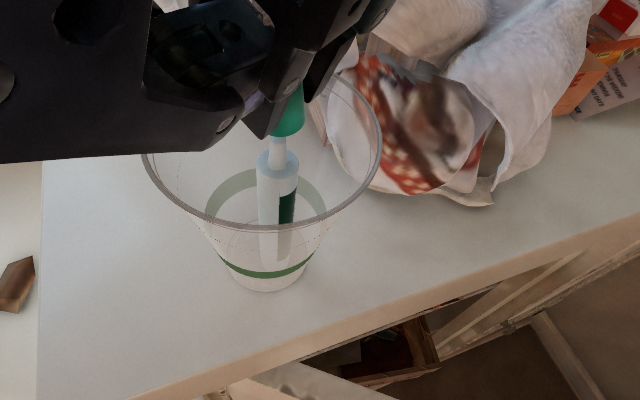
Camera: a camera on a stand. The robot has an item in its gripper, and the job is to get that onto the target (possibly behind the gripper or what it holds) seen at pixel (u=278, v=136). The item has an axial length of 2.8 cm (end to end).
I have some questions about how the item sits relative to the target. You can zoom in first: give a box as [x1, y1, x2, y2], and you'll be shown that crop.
[240, 90, 340, 190]
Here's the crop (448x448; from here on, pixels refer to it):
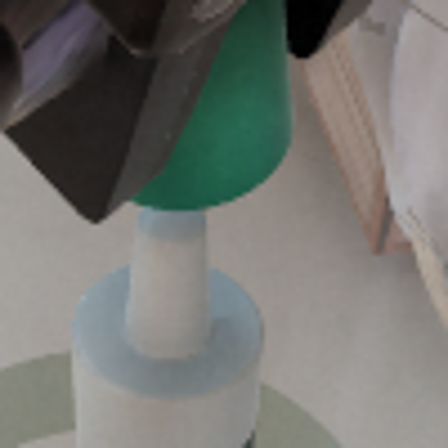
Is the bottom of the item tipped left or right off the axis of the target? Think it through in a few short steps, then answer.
Bottom at [191, 136]
10 mm back along its center line: [169, 37]
If it were straight, that would be at [195, 39]
The difference has a component of 26.2 px left
At about 13.24 px/mm, that's 26.2 / 13.24 = 2.0 mm
Its upper end leans asin(2.0 / 10) = 12° that way, so its bottom points right
=> right
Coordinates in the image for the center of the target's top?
[172, 209]
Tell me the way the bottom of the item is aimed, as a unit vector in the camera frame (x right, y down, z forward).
[0.09, 0.58, 0.81]
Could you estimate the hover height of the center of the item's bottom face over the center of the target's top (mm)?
9.3 mm
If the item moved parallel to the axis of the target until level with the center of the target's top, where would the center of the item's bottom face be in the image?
[188, 216]
